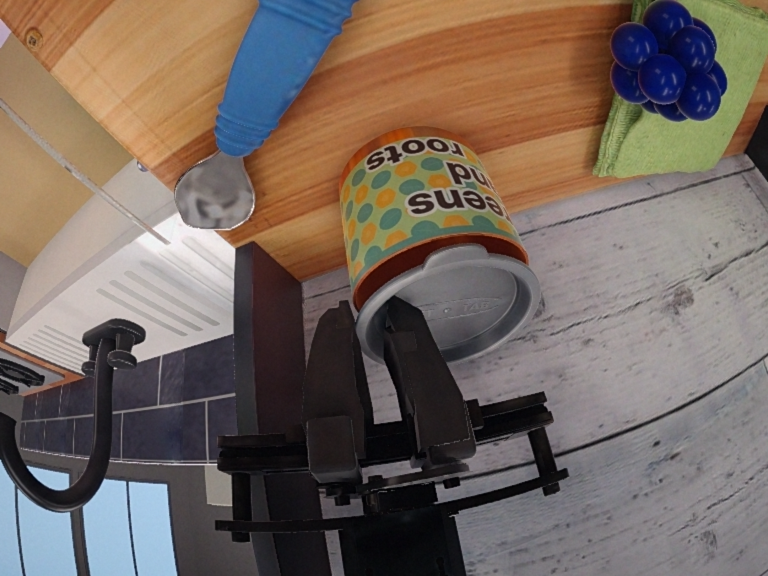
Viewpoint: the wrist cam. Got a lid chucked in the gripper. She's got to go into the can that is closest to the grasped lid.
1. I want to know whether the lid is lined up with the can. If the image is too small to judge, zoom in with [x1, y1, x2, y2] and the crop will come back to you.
[260, 130, 560, 430]
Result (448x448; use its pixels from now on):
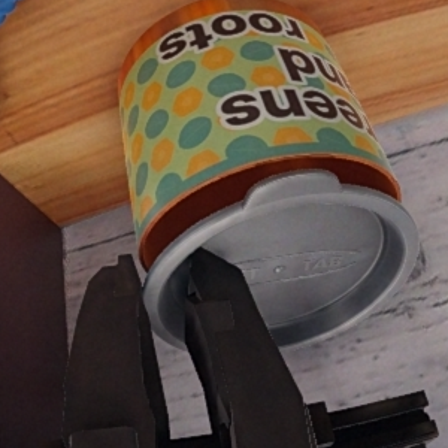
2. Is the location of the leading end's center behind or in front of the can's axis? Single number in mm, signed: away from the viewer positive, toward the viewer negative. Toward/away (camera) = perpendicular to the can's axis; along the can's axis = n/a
3.8
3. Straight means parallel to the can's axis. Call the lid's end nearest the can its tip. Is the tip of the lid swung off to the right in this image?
No.
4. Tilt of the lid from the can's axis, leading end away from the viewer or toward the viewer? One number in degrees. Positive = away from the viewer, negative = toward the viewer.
9
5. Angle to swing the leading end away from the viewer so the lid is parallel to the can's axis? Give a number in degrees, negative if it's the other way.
-9
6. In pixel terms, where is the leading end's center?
(279, 268)
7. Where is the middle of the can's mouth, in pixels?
(273, 239)
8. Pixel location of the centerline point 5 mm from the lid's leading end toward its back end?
(284, 285)
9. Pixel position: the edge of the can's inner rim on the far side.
(285, 286)
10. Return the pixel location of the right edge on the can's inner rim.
(397, 205)
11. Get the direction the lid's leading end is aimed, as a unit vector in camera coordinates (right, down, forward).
[-0.14, -0.76, 0.63]
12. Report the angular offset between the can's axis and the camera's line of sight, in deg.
63
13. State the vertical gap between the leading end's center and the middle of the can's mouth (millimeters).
5.7
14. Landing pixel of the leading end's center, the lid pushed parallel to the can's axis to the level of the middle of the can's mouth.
(273, 247)
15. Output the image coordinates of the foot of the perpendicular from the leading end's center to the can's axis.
(279, 261)
